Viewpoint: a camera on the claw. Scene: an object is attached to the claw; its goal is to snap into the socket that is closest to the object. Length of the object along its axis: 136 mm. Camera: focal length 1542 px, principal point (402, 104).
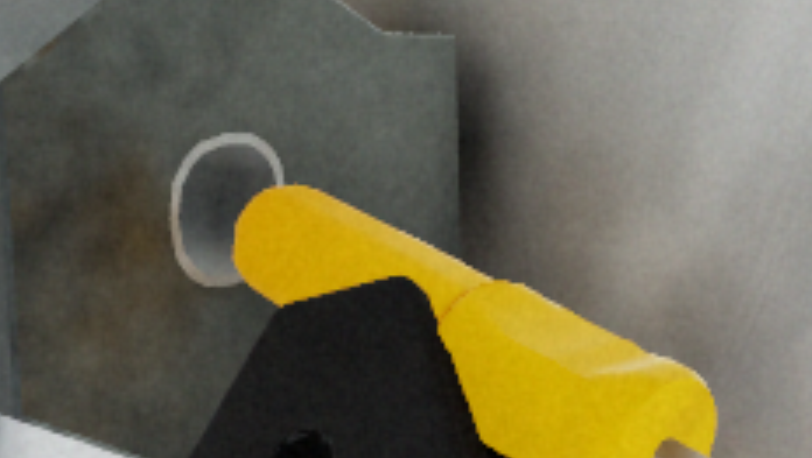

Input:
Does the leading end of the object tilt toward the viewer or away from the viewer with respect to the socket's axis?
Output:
away
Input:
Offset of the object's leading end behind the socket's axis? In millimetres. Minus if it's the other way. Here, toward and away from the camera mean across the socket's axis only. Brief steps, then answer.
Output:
Leading end at (269, 230), socket at (230, 209)
Gap along the axis ≈ 6.7 mm
Pushed straight in, it lands at (224, 223)
Its miss has a component of 3.3 px toward the viewer
Scale that way ≈ 7.3 px/mm
Offset = 3.3 / 7.3 = 0.5 mm
So: -0.5
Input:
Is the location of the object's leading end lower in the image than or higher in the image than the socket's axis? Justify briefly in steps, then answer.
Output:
Leading end at (269, 230), socket at (230, 209)
Gap along the axis ≈ 6.7 mm
Pushed straight in, it lands at (224, 223)
Its miss has a component of 14.4 px toward the bottom of the picture
Scale that way ≈ 9.81 px/mm
Offset = 14.4 / 9.81 = 1.5 mm
So: lower
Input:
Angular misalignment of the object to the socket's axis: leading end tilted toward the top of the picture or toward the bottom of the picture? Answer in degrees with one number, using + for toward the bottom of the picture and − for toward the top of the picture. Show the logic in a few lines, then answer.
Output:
Leading end at (269, 230)
50 mm back along its center line: (652, 445)
If it were straight, that would be at (710, 302)
The difference has a component of 149.5 px toward the bottom of the picture
At about 13.15 px/mm, that's 149.5 / 13.15 = 11.4 mm
Its rear end leans asin(11.4 / 50) = 13° that way, so its leading end points toward the top of the picture
So: -13
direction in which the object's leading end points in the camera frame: [-0.64, -0.27, 0.72]
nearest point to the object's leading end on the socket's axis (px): (275, 216)
